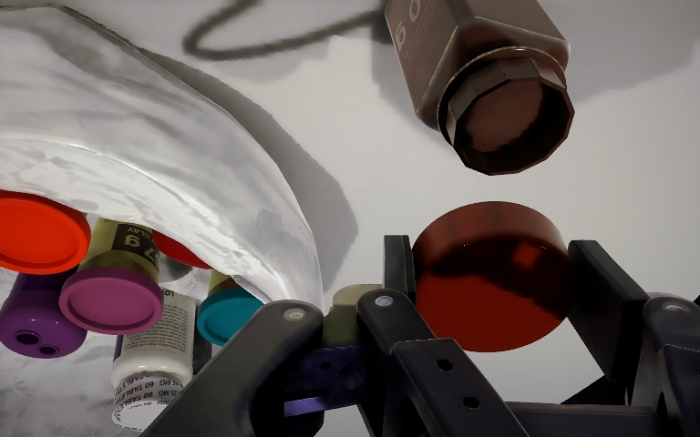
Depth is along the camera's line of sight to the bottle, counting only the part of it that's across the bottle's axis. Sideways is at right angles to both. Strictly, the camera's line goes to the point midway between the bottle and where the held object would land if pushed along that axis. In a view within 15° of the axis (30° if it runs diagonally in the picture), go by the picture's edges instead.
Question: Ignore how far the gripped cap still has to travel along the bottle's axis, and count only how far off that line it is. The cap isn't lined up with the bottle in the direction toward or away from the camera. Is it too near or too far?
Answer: Too far
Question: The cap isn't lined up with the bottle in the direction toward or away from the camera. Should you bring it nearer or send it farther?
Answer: Nearer
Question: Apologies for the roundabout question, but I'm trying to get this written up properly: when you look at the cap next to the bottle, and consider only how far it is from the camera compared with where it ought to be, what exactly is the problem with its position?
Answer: It's too far from the camera
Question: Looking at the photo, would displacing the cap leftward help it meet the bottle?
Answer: No
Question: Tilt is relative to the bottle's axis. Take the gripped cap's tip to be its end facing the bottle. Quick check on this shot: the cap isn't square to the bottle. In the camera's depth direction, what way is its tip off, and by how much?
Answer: Away from the camera, 13°
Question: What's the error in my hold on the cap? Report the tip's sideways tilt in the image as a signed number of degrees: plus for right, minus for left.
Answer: 3°
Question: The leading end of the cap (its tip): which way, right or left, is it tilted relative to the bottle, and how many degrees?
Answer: Right, 3°
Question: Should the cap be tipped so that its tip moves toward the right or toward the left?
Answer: Its tip should move toward the left.
